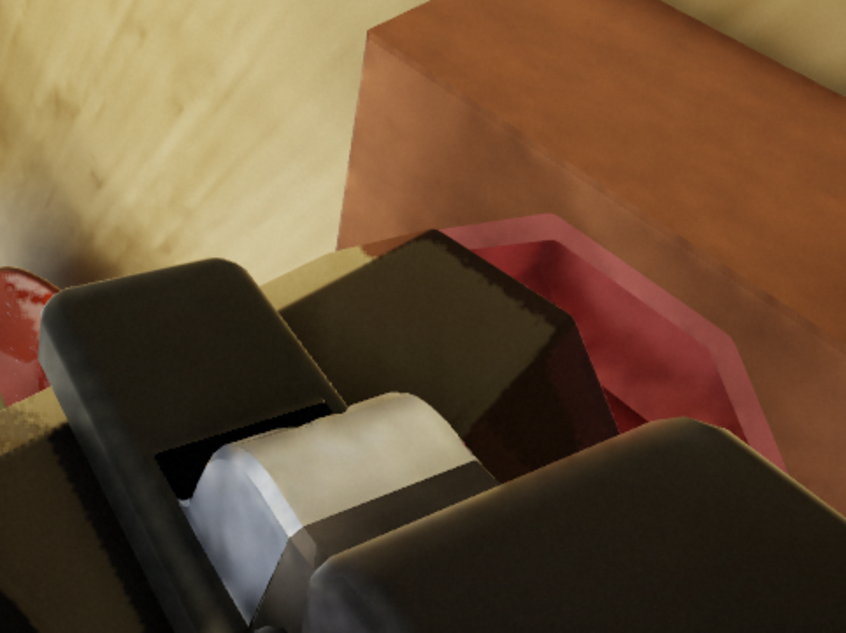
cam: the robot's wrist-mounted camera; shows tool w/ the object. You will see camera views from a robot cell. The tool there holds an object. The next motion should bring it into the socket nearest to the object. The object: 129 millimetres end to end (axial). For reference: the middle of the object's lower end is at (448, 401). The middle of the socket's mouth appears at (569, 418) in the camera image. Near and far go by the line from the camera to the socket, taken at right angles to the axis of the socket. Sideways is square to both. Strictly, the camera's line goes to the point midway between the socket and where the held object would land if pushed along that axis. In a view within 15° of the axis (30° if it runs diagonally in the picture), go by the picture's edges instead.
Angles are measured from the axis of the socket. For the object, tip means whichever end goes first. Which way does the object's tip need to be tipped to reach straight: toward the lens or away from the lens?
Toward the lens, by 11°.
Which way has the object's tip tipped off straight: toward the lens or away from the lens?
Away from the lens, by 11°.
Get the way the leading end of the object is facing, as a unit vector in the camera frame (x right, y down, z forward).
[0.65, -0.36, 0.67]
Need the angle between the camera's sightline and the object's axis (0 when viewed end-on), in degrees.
46°
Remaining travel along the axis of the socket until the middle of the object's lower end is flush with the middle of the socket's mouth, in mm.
18 mm
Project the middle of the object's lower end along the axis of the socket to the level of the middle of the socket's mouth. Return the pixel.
(527, 340)
